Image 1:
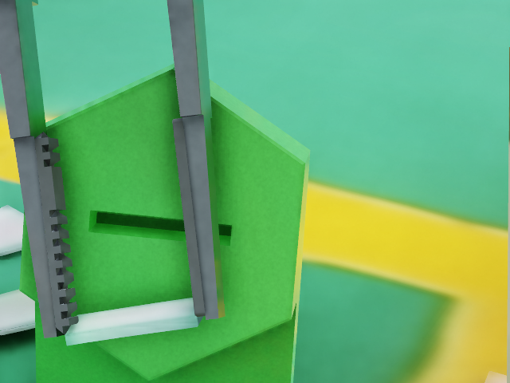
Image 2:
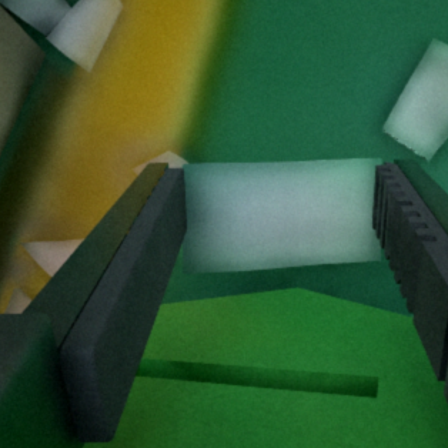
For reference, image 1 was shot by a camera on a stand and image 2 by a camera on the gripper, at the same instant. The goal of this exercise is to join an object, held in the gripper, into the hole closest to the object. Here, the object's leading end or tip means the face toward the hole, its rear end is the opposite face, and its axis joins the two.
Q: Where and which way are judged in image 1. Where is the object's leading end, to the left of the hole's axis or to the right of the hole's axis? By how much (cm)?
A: left, 0.3 cm
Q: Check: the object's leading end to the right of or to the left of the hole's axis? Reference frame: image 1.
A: left
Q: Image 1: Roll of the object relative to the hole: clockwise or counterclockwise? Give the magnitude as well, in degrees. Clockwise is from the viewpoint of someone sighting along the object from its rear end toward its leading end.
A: counterclockwise, 14°
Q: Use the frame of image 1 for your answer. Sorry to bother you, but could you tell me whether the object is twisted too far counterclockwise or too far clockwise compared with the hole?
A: Counterclockwise
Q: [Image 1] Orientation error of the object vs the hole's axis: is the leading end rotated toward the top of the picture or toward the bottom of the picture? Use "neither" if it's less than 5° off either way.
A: neither
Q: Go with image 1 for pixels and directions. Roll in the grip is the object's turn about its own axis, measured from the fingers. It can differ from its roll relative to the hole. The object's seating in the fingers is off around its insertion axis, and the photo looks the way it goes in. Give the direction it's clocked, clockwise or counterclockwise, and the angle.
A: counterclockwise, 2°
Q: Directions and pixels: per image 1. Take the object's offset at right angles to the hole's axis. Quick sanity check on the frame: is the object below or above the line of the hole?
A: Below
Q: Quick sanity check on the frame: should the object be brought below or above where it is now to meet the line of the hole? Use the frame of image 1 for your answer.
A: Above
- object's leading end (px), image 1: (143, 309)
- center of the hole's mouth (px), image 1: (159, 228)
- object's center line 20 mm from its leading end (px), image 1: (133, 330)
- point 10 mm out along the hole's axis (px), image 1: (154, 235)
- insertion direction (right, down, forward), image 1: [0.10, -0.20, 0.98]
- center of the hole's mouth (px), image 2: (247, 376)
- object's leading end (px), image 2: (282, 268)
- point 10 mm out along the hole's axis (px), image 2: (245, 317)
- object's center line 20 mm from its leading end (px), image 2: (279, 164)
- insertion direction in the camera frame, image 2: [0.02, 0.97, 0.22]
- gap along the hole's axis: 1.2 cm
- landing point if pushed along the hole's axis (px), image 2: (283, 325)
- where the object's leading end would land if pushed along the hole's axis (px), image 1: (149, 299)
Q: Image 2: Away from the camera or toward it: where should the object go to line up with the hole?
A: Toward it
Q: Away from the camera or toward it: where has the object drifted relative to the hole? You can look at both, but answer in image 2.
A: Away from it
